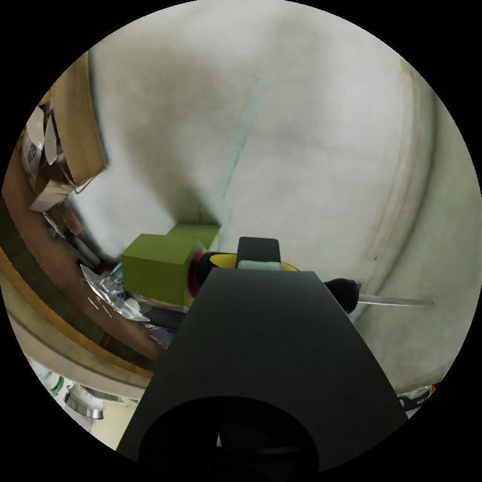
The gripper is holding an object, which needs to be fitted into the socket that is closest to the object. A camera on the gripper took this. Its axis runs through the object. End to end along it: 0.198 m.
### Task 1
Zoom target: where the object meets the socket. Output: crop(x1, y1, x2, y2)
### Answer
crop(130, 190, 260, 320)
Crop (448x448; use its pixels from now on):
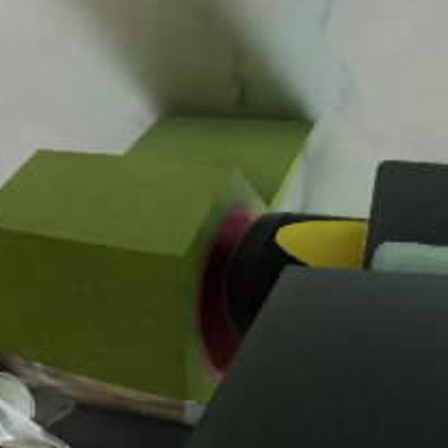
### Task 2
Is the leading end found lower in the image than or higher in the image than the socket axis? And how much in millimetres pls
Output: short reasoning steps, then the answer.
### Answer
Leading end at [238, 271], socket at [234, 294]
Gap along the axis ≈ 1.6 mm
Pushed straight in, it lands at [230, 270]
Its miss has a component of 22.8 px up in the image
Scale that way ≈ 5.53 px/mm
Offset = 22.8 / 5.53 = 4.1 mm
=> 4.1 mm higher
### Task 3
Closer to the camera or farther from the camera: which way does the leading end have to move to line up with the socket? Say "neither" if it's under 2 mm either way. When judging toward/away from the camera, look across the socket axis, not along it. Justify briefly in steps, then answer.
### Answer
Leading end at [238, 271], socket at [234, 294]
Gap along the axis ≈ 1.6 mm
Pushed straight in, it lands at [230, 270]
Its miss has a component of 7.3 px closer to the camera
Scale that way ≈ 2.03 px/mm
Offset = 7.3 / 2.03 = 3.6 mm
=> farther
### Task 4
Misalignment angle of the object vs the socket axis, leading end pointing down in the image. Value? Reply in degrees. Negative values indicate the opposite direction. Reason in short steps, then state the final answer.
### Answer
Leading end at [238, 271]
10 mm back along its center line: [291, 285]
If it were straight, that would be at [292, 278]
The difference has a component of 6.8 px down in the image
At about 5.79 px/mm, that's 6.8 / 5.79 = 1.2 mm
Its rear end leans asin(1.2 / 10) = 7° that way, so its leading end points up in the image
=> -7
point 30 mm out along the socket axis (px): [398, 313]
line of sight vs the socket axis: 69°
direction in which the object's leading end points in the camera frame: [-0.97, -0.19, 0.15]
